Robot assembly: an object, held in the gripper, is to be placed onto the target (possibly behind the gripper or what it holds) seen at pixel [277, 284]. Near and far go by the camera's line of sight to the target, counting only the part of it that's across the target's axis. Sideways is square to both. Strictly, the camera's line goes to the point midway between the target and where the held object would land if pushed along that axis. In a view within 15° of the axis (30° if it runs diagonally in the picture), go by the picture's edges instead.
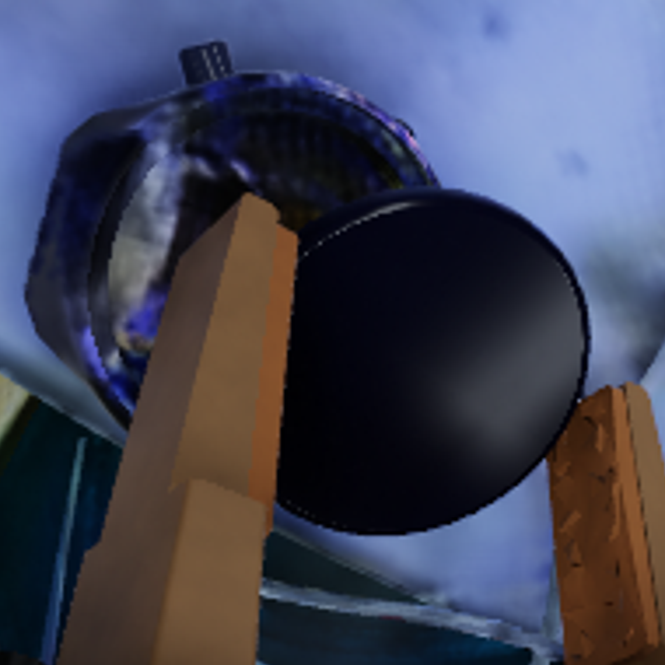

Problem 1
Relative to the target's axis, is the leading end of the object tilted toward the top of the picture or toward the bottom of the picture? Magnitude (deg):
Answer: 17° up
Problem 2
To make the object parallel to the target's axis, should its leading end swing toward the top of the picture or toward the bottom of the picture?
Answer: down
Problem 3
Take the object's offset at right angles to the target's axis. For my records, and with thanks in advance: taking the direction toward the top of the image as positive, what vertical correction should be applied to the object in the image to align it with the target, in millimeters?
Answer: +2.8 mm
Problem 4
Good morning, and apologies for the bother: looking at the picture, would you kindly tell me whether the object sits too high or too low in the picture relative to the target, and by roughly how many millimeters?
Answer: Too low, by 2.8 mm
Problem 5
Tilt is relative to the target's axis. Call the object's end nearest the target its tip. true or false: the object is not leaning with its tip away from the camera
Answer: false
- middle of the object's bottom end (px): (408, 368)
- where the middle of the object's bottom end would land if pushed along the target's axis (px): (375, 353)
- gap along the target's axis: 7.8 mm
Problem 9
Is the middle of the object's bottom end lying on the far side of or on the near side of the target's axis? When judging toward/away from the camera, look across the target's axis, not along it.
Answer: far side
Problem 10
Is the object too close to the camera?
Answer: No.
